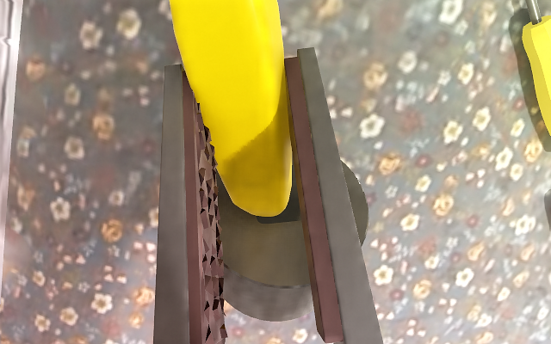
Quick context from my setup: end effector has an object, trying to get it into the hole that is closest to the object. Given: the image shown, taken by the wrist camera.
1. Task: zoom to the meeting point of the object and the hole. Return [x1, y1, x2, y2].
[110, 0, 400, 290]
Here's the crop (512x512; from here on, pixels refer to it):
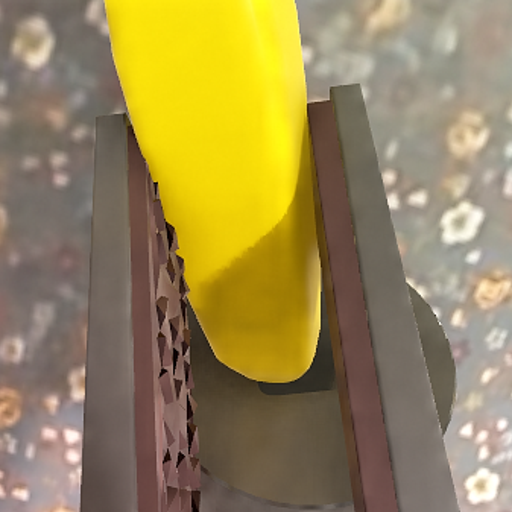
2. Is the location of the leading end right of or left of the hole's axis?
left
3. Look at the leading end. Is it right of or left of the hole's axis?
left
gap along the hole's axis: 6.9 mm
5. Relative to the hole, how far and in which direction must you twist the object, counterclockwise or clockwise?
Twist it 19° counterclockwise.
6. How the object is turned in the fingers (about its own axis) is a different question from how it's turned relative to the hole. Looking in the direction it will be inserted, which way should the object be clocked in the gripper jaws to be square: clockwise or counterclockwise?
Counterclockwise
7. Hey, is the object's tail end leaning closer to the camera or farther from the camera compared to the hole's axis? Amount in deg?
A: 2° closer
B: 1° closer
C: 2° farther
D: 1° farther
C
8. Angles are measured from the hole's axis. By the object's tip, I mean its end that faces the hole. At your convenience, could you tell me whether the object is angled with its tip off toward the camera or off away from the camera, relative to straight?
Toward
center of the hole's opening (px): (305, 355)
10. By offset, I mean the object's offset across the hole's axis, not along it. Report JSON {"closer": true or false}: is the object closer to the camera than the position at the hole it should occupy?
{"closer": true}
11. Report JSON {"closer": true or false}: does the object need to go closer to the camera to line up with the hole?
{"closer": false}
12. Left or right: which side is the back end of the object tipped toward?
Left
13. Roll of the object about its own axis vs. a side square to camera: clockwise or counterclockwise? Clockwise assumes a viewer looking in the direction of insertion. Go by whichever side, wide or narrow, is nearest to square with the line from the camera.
clockwise
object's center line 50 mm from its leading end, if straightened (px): (293, 131)
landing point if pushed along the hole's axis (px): (271, 377)
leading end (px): (272, 358)
